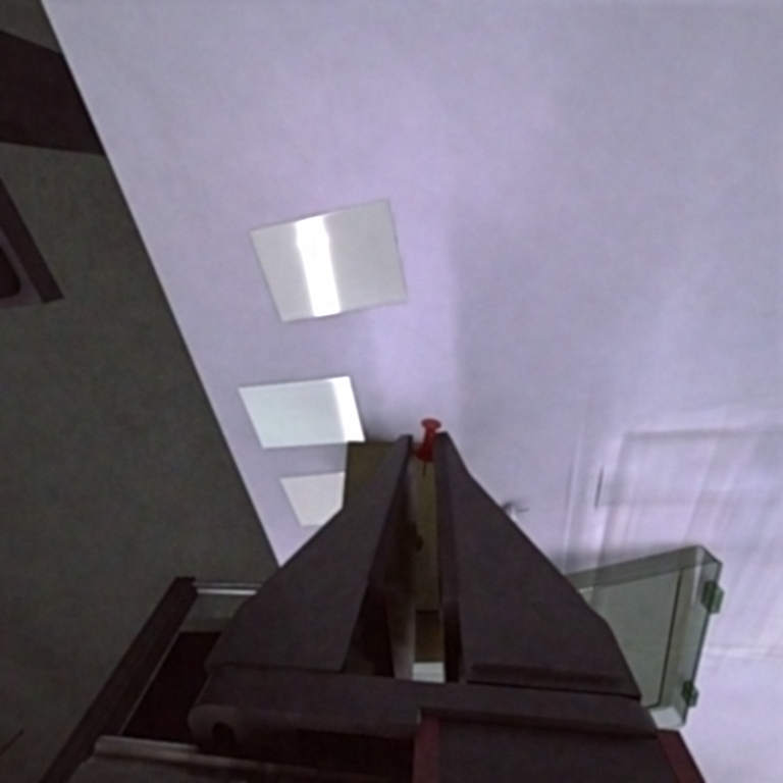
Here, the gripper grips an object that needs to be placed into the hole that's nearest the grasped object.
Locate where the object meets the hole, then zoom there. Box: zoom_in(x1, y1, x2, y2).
zoom_in(310, 410, 490, 590)
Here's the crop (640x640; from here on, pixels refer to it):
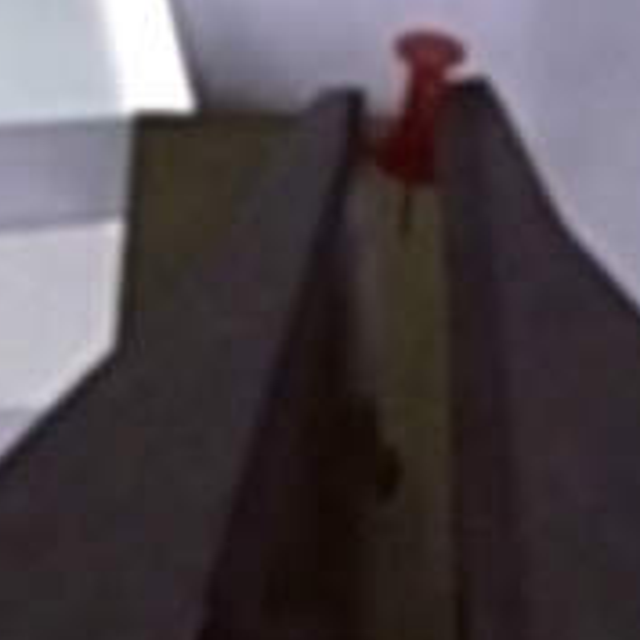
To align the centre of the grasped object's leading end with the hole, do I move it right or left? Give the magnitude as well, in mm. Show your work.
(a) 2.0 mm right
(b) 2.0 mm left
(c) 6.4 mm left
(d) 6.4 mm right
Leading end at (403, 242), hole at (352, 465)
Gap along the axis ≈ 31.0 mm
Pushed straight in, it lands at (371, 456)
Its miss has a component of 18.2 px right
Scale that way ≈ 9.17 px/mm
Offset = 18.2 / 9.17 = 2.0 mm
Answer: b
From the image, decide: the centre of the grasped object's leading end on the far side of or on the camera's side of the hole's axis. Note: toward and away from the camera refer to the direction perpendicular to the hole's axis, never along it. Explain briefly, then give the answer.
Leading end at (403, 242), hole at (352, 465)
Gap along the axis ≈ 31.0 mm
Pushed straight in, it lands at (371, 456)
Its miss has a component of 11.7 px away from the camera
Scale that way ≈ 7.48 px/mm
Offset = 11.7 / 7.48 = 1.6 mm
Answer: Far side
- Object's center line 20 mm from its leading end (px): (428, 65)
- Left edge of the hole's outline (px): (301, 455)
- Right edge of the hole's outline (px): (403, 474)
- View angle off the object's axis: 54°
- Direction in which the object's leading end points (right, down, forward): [-0.08, 0.91, 0.40]
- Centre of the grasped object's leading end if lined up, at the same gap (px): (381, 249)
